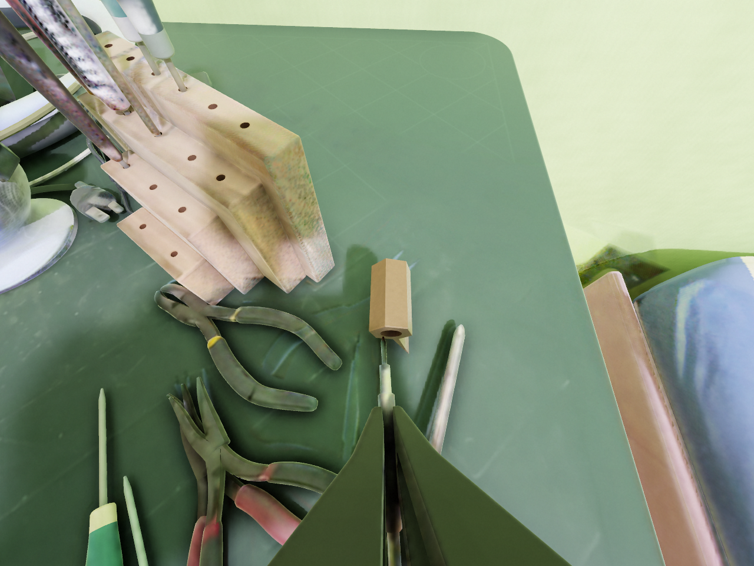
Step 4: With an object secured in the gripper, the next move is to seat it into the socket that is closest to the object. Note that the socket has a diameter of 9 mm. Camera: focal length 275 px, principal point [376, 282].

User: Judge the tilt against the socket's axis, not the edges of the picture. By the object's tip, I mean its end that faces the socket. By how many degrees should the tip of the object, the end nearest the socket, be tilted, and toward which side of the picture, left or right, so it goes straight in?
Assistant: 4° to the right

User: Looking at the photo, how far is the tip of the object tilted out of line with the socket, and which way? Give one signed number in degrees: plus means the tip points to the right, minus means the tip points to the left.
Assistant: -4°

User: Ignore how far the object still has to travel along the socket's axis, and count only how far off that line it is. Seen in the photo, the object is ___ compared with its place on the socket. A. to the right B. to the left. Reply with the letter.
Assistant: B

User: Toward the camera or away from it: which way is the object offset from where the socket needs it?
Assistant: Away

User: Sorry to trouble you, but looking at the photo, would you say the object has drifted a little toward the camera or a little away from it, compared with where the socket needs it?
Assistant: away

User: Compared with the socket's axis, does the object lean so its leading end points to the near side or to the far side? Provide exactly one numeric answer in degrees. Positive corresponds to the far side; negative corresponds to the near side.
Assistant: 1
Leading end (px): [383, 336]
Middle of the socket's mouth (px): [391, 333]
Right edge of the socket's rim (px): [402, 333]
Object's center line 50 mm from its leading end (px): [390, 480]
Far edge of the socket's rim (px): [390, 336]
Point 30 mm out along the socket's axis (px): [390, 413]
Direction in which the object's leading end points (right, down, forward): [-0.04, -0.88, 0.48]

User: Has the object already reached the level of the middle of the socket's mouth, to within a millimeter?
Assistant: Yes
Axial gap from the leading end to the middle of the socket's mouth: 0.0004 m
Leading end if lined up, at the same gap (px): [391, 334]
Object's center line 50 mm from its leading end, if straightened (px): [380, 479]
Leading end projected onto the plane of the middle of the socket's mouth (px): [383, 335]
